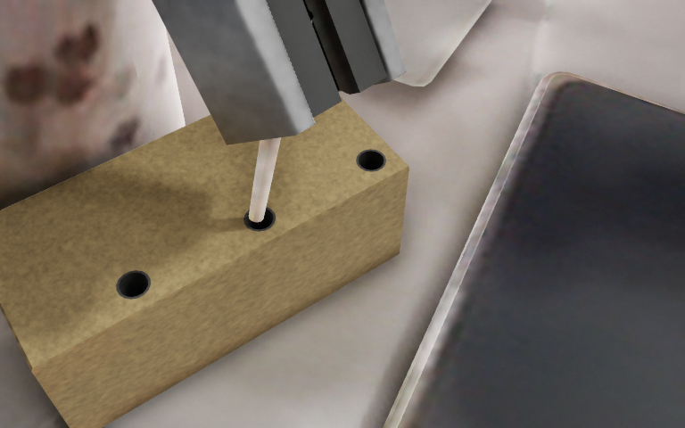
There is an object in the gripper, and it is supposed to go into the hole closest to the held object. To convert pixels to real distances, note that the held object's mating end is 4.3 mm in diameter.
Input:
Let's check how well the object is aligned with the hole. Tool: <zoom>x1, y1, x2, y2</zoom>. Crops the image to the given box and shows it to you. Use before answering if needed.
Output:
<zoom>190, 110, 360, 280</zoom>
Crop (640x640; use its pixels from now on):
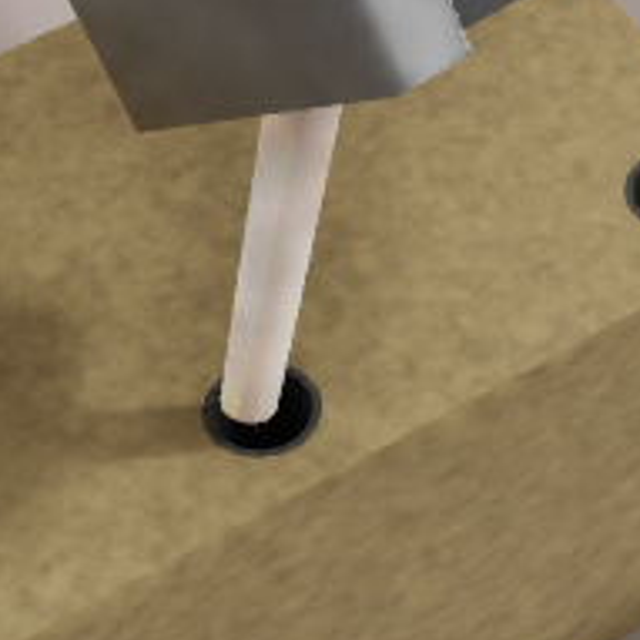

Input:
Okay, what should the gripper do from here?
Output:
Swing the object's top 12 deg left and 10 deg to the near side, pivoting on its lower end. Shift the object 1 mm right. Then slide it straight in.

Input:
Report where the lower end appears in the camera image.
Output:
[248, 404]

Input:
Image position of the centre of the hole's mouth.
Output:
[262, 409]

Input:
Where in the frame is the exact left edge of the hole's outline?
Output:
[210, 416]

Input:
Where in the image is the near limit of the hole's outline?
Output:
[267, 450]

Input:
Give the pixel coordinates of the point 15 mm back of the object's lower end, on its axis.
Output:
[282, 197]

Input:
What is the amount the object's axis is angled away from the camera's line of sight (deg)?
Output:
49

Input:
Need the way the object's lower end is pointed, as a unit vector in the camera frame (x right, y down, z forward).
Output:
[-0.19, 0.75, 0.64]

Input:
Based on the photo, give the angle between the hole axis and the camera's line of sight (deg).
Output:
38

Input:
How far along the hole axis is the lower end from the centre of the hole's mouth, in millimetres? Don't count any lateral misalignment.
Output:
1 mm

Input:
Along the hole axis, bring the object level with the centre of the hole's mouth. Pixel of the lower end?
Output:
[250, 417]

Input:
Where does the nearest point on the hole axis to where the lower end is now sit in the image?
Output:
[260, 396]
